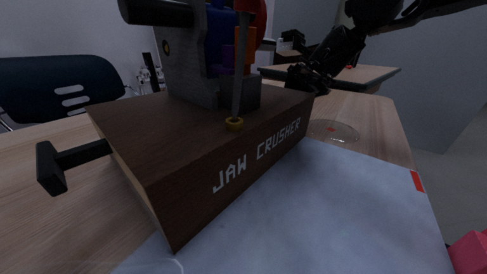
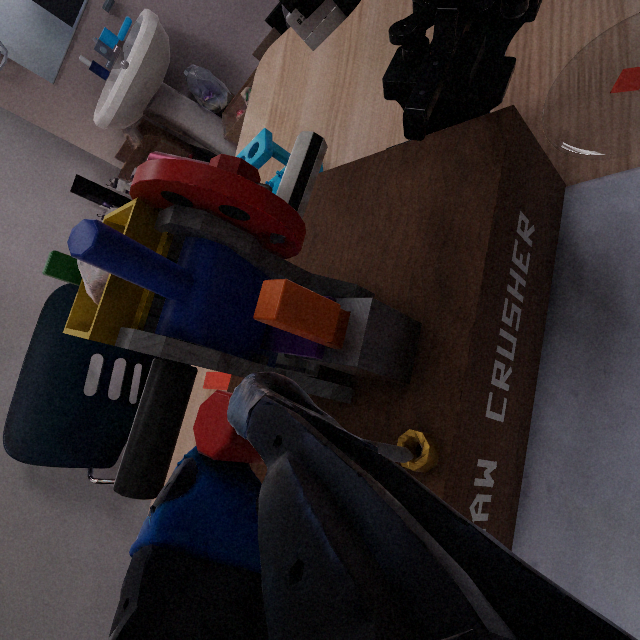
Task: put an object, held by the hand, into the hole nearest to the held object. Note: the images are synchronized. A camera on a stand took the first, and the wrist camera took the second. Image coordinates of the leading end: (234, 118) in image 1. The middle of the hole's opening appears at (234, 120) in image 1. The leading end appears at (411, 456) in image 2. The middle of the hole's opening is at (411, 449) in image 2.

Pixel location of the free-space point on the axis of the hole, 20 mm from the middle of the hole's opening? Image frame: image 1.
(233, 98)

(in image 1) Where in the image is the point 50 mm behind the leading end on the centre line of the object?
(240, 55)

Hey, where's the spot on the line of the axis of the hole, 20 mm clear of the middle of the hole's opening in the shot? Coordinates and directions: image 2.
(382, 444)

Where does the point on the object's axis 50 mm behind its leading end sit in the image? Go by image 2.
(341, 444)

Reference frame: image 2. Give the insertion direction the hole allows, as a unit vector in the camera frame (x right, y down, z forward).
[0.71, 0.29, 0.64]

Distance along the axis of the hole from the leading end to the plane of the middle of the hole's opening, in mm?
2.6 mm

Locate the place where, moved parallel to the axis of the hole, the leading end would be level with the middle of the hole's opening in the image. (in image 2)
(415, 456)

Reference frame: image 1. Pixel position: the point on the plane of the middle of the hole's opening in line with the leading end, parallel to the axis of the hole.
(234, 121)

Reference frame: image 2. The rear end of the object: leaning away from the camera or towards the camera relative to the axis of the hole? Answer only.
Towards

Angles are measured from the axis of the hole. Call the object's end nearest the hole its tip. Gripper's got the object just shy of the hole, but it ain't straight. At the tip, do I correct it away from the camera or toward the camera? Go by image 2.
Toward

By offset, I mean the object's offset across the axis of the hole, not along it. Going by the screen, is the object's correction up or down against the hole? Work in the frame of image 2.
The correction is up on the screen.

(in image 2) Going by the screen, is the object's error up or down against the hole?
The error is down on the screen.

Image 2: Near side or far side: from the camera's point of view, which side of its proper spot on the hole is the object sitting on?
Near side

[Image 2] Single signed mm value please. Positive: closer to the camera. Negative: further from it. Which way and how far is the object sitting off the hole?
1.8

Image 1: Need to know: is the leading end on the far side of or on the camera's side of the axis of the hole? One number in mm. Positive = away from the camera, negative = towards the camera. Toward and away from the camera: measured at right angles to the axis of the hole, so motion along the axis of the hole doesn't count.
-3.2

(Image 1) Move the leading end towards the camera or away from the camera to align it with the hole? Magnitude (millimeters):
Away, 3.2 mm

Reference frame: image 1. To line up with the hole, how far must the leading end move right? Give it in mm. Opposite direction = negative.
0.1
